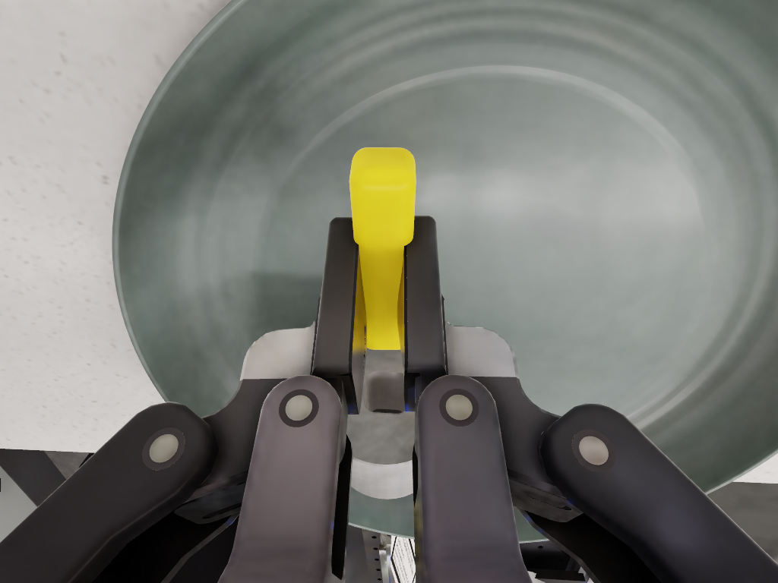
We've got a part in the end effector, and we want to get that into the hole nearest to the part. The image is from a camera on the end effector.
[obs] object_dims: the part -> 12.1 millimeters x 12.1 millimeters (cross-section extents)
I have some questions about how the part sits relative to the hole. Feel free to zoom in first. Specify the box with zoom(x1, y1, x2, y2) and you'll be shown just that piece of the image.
zoom(250, 150, 540, 440)
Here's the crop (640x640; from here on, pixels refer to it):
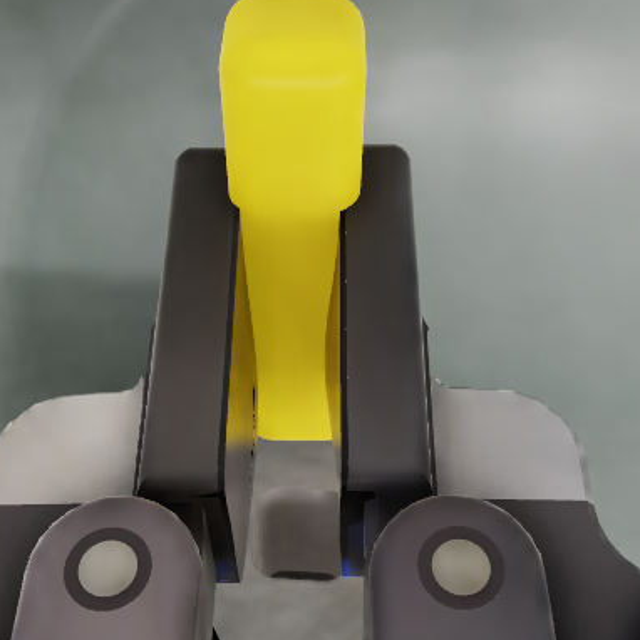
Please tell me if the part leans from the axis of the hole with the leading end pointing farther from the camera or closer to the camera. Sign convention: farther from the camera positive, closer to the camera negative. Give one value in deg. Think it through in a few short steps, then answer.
Leading end at [298, 409]
50 mm back along its center line: [293, 47]
If it were straight, that would be at [293, 81]
The difference has a component of 36.3 px farther from the camera
At about 7.66 px/mm, that's 36.3 / 7.66 = 4.7 mm
Its tail end leans asin(4.7 / 50) = 5° that way, so its leading end points closer to the camera
=> -5
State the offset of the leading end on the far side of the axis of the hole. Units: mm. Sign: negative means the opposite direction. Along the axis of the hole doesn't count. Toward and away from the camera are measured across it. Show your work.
Leading end at [298, 409], hole at [301, 532]
Gap along the axis ≈ 30.0 mm
Pushed straight in, it lands at [300, 517]
Its miss has a component of 15.9 px farther from the camera
Scale that way ≈ 6.33 px/mm
Offset = 15.9 / 6.33 = 2.5 mm
=> 2.5
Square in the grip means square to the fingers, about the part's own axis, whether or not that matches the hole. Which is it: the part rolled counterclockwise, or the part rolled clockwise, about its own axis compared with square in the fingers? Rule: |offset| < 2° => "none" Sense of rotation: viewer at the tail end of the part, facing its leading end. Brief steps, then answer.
Across its leading end, its midline runs from [252, 408] to [344, 410]
Square in the fingers, that would run from [252, 409] to [344, 409]
So it's rolled about 1° clockwise
=> none
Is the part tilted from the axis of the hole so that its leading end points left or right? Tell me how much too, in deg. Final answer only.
0°
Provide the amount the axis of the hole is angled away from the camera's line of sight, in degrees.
25°
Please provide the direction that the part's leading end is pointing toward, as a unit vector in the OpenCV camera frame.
[0.00, 0.68, 0.73]
